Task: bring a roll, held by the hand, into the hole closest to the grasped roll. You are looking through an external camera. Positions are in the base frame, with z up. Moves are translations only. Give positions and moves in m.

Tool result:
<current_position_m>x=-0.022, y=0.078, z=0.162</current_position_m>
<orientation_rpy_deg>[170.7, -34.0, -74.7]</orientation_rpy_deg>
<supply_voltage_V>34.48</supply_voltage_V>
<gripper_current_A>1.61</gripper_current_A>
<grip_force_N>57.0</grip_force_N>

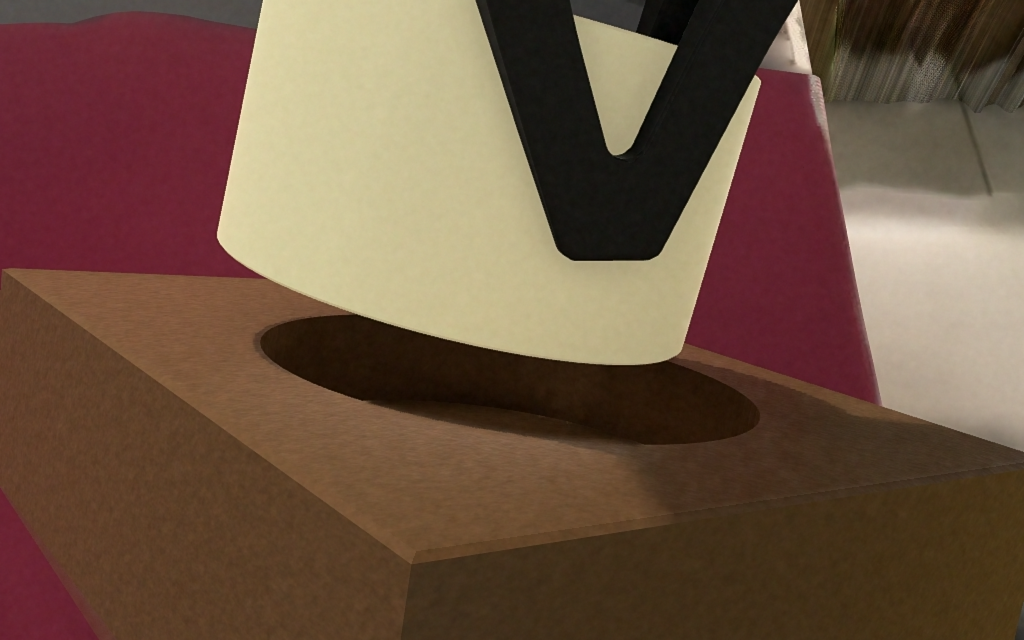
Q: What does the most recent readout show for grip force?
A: 57.0 N

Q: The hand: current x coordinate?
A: -0.022
